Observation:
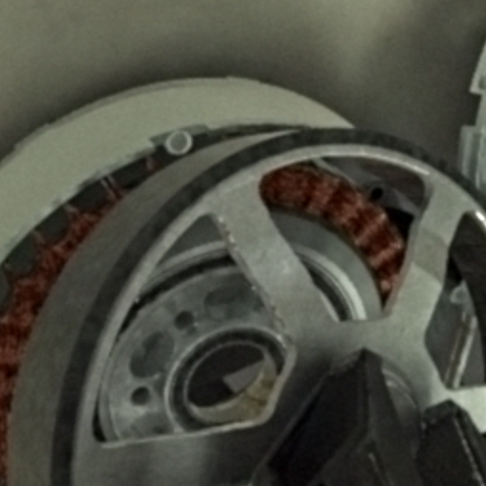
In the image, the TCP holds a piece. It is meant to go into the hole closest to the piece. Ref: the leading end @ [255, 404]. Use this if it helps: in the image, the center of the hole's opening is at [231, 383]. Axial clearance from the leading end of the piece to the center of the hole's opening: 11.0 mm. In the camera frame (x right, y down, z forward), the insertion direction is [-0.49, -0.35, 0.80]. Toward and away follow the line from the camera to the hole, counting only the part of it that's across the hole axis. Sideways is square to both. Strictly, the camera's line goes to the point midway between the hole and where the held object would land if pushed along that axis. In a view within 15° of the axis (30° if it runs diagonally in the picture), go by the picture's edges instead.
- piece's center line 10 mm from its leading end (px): [289, 413]
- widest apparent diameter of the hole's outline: 92 px
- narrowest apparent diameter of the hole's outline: 70 px
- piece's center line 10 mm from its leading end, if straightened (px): [278, 439]
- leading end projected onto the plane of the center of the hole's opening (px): [232, 369]
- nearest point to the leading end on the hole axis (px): [254, 419]
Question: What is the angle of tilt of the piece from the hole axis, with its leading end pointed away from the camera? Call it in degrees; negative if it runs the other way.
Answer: 14
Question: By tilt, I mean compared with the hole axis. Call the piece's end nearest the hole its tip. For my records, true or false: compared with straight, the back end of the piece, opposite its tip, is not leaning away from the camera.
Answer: True
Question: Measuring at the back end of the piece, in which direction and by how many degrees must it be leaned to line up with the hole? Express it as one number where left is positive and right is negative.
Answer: +21°
